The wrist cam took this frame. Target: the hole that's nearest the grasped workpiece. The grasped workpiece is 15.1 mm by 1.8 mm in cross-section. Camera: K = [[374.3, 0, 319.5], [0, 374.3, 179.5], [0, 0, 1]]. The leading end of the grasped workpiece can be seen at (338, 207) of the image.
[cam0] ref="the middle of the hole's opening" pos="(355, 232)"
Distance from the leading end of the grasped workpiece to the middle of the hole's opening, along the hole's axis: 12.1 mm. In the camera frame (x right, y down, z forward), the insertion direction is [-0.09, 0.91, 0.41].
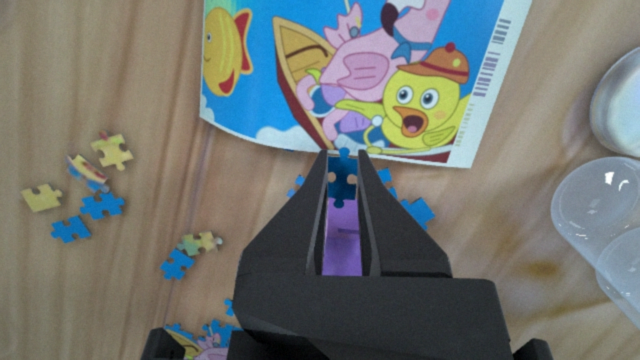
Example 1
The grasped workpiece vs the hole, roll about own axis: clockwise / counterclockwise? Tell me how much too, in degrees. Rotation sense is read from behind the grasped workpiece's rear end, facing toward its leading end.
3 deg clockwise
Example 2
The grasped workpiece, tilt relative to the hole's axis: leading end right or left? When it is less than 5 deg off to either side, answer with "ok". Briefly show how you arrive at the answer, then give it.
Leading end at (338, 207)
30 mm back along its center line: (344, 147)
If it were straight, that would be at (345, 149)
The difference has a component of 1.6 px left
At about 2.19 px/mm, that's 1.6 / 2.19 = 0.7 mm
Its rear end leans asin(0.7 / 30) = 1° that way, so its leading end points right
Final answer: ok
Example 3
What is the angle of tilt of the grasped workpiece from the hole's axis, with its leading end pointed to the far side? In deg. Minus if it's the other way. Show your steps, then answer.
If it were straight, the grasped workpiece would be seen about 62° from end-on
It's seen about 70° from end-on
Its rear end leans 70 - 62 = 8° to the far side, so its leading end points to the near side
Final answer: -8
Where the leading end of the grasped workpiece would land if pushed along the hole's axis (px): (335, 229)
